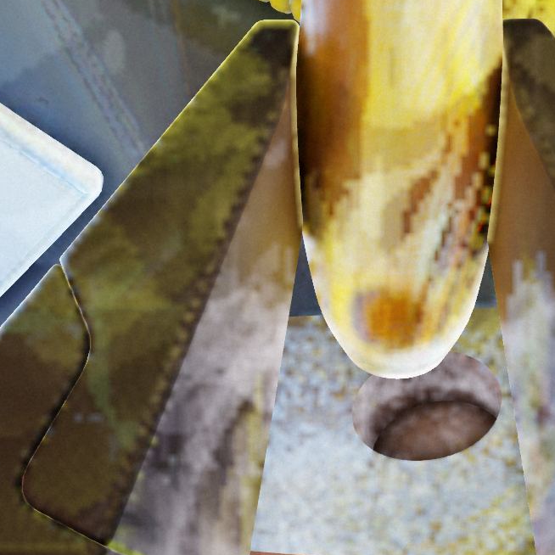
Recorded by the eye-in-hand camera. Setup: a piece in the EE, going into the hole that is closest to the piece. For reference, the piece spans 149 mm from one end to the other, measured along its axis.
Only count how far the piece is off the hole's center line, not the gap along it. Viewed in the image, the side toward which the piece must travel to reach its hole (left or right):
Right

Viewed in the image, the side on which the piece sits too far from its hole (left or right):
Left

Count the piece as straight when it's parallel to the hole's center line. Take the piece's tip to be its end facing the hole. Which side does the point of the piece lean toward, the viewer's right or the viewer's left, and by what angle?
The viewer's left, 11°

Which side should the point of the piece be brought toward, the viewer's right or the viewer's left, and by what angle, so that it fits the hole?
The viewer's right, 11°

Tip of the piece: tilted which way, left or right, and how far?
11° to the left

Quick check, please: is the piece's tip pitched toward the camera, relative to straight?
No

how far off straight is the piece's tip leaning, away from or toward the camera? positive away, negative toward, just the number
+3°

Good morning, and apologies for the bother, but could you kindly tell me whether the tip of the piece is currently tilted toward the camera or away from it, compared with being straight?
Away

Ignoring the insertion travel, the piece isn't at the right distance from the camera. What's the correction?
Move it farther from the camera.
